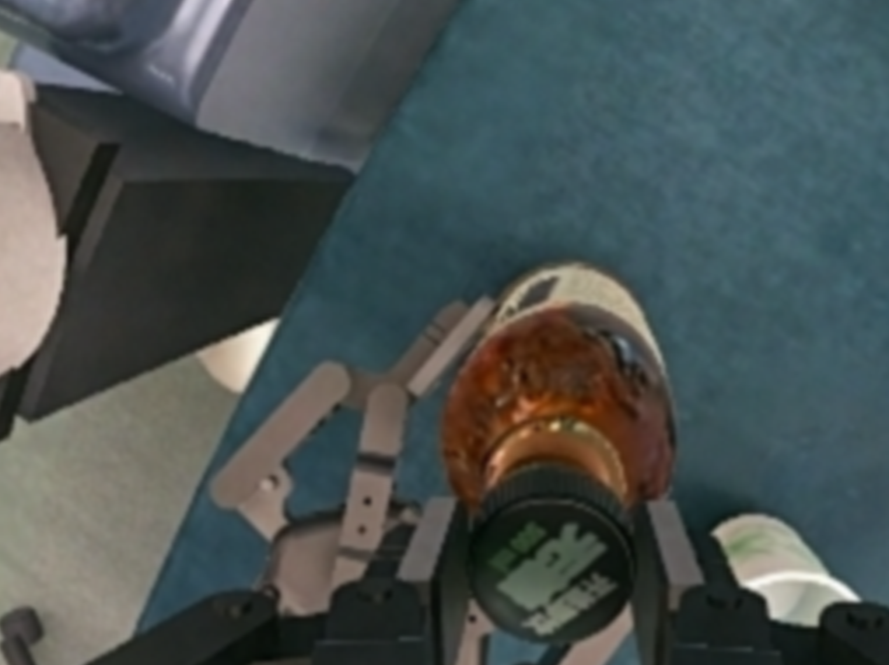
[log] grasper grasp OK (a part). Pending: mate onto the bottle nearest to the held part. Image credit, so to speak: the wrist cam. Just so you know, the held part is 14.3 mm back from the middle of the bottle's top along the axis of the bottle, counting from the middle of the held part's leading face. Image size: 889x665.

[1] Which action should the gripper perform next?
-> Tilt the part's back end 3.8 degrees to the left, pivoting on its leading end. Move the part 1.7 mm to the left. Then guide it straight on.
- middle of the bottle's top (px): (548, 510)
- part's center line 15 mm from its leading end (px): (549, 571)
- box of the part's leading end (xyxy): [471, 462, 630, 607]
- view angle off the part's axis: 23.5 degrees
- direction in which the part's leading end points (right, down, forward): [0.06, -0.29, 0.95]
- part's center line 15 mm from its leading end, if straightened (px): (544, 569)
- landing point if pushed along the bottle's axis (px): (556, 511)
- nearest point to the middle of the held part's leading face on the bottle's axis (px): (542, 536)
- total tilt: 3.8 degrees
